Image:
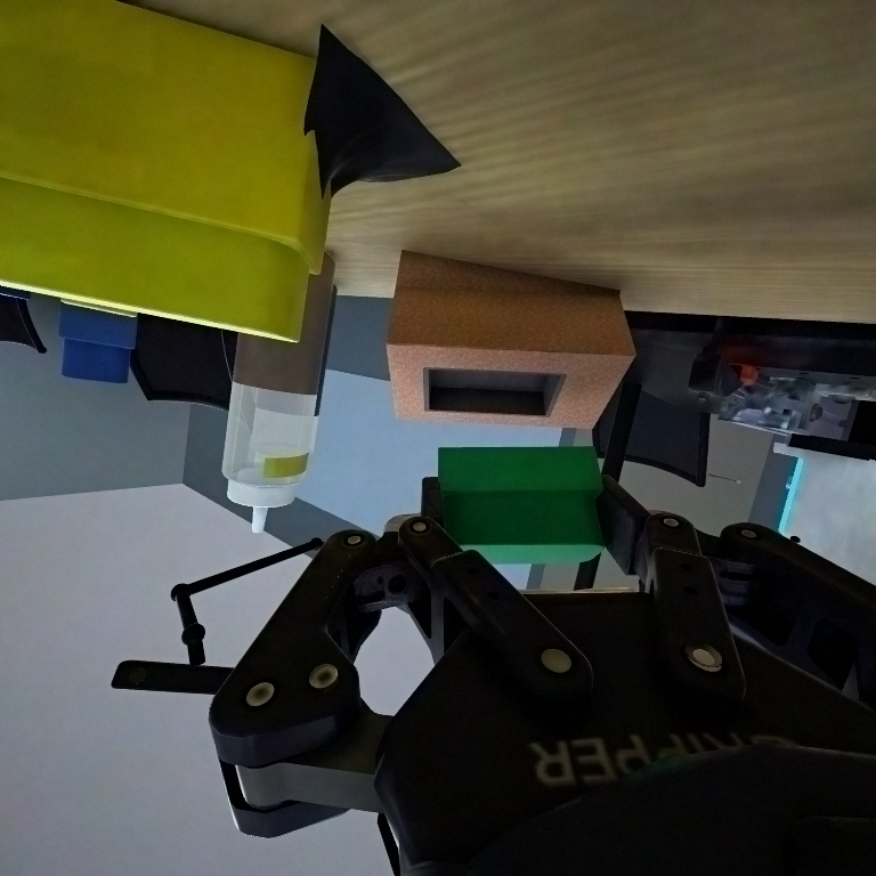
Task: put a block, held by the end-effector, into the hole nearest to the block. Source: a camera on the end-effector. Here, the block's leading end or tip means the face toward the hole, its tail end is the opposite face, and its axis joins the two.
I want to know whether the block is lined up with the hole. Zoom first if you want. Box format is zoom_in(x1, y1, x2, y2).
zoom_in(320, 220, 690, 590)
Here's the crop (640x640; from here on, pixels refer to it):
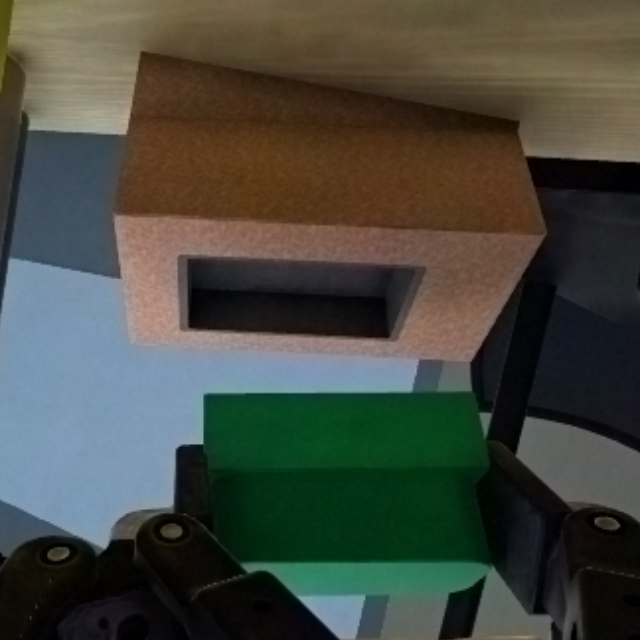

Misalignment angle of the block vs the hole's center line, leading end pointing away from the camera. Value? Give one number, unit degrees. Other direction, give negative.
-3

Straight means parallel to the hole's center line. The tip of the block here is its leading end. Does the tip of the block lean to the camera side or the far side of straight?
It leans to the camera side, by 3°.

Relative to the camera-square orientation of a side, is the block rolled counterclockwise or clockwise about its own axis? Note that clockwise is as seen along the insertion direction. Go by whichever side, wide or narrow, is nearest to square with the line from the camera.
Clockwise

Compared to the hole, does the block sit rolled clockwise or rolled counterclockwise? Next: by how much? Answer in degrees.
Counterclockwise, 1 degree

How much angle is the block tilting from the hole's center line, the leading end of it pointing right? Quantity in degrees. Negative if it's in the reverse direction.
-3

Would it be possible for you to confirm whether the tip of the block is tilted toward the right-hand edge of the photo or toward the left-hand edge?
It is tilted toward the left-hand edge.

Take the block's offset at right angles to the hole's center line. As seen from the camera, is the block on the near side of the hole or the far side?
near

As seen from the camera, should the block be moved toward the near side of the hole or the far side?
far
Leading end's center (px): [329, 423]
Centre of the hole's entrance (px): [294, 301]
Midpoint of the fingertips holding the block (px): [332, 469]
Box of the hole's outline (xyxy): [186, 258, 416, 338]
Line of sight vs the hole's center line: 51 degrees
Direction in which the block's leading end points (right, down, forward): [-0.01, -0.86, 0.51]
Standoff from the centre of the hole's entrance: 48.7 mm
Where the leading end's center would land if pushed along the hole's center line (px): [322, 275]
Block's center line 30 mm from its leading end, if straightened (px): [335, 539]
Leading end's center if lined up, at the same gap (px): [297, 444]
